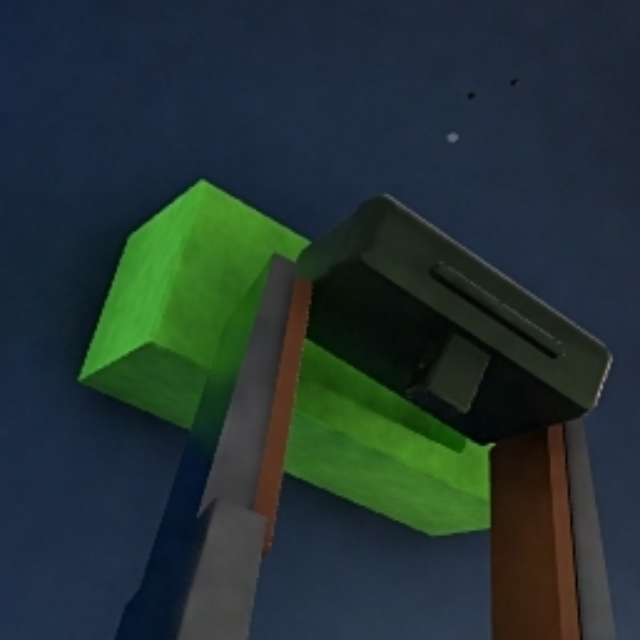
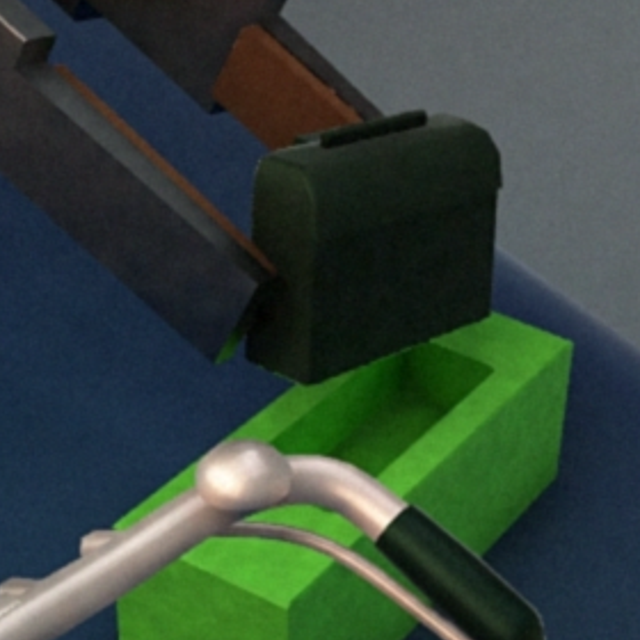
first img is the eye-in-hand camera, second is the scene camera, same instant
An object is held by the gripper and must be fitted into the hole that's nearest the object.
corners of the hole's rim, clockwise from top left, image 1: [274, 254], [480, 369], [463, 456], [246, 349]
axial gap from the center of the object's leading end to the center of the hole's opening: 12 mm
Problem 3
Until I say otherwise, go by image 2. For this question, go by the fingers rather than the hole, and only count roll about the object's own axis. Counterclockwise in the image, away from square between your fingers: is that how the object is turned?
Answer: No
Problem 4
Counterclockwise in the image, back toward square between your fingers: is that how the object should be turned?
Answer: Yes
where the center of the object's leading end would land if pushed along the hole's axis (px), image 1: [354, 366]
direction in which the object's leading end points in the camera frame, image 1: [-0.45, 0.17, 0.87]
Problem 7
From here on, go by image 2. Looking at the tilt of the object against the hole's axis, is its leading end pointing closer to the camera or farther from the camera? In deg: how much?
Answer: 10° closer
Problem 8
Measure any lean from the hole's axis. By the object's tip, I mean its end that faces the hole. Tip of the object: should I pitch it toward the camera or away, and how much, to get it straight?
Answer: Away, 10°
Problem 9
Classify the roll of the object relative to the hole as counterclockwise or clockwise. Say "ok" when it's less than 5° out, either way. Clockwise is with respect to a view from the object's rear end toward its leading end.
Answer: clockwise
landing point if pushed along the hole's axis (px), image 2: [370, 400]
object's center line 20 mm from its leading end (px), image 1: [457, 319]
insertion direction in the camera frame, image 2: [-0.12, 0.82, 0.55]
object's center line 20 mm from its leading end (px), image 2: [382, 215]
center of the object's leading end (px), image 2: [373, 338]
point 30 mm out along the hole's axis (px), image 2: [381, 250]
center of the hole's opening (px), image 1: [373, 360]
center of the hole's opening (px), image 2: [373, 416]
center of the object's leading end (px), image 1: [395, 350]
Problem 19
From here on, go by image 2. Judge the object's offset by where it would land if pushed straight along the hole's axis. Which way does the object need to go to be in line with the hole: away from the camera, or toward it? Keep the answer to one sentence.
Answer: It needs to go toward the camera.
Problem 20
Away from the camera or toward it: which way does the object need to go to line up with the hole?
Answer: toward
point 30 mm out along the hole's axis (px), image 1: [489, 315]
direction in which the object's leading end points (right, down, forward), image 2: [-0.12, 0.91, 0.40]
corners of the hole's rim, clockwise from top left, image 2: [233, 471], [407, 332], [498, 368], [333, 515]
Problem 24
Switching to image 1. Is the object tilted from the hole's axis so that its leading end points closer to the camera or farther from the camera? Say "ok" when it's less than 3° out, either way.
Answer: farther
